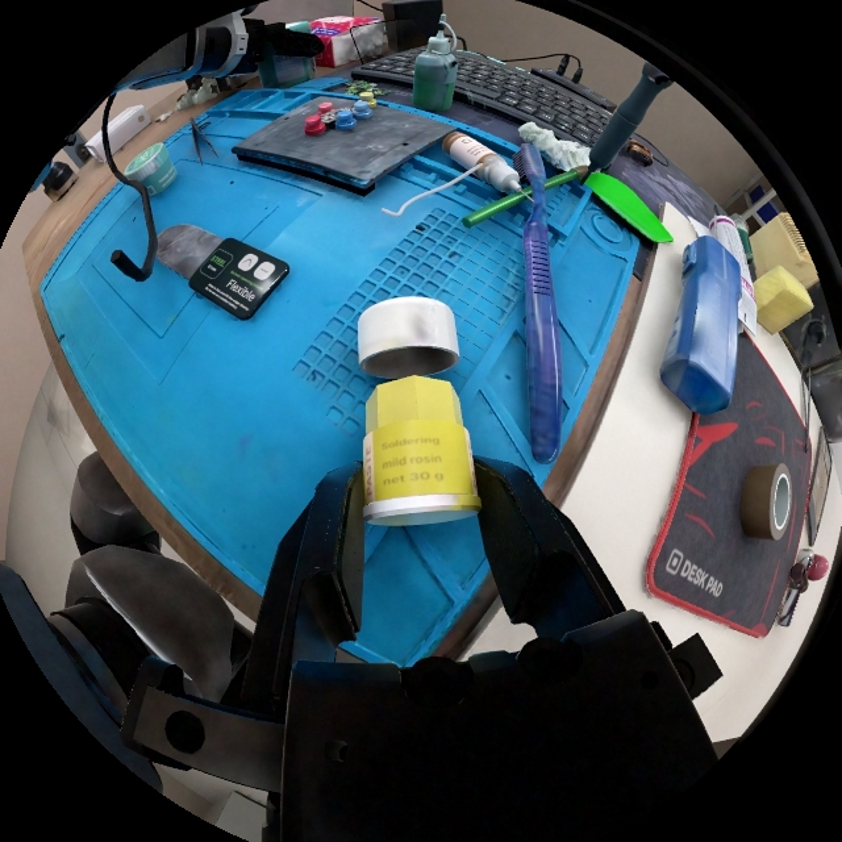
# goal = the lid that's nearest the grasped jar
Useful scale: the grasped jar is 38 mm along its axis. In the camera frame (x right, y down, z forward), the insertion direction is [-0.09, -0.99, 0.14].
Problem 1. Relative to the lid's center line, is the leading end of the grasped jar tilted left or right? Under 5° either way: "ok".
ok
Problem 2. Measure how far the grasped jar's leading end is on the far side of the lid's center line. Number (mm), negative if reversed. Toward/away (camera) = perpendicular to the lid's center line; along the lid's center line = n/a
-2
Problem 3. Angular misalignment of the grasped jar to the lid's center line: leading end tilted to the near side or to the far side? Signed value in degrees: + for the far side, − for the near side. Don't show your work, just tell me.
16
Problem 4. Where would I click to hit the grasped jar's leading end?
(412, 400)
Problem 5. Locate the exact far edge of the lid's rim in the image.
(410, 377)
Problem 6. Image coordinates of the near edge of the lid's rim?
(408, 347)
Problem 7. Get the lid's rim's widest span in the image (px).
93 px
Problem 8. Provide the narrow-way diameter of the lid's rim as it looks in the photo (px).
30 px
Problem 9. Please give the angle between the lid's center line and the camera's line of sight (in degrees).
72°
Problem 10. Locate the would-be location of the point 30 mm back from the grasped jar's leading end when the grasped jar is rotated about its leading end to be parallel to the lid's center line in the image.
(420, 493)
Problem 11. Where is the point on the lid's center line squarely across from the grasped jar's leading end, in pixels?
(412, 402)
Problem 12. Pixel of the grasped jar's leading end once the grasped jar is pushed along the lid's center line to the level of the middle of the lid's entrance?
(409, 362)
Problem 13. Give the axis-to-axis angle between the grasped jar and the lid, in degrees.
16°
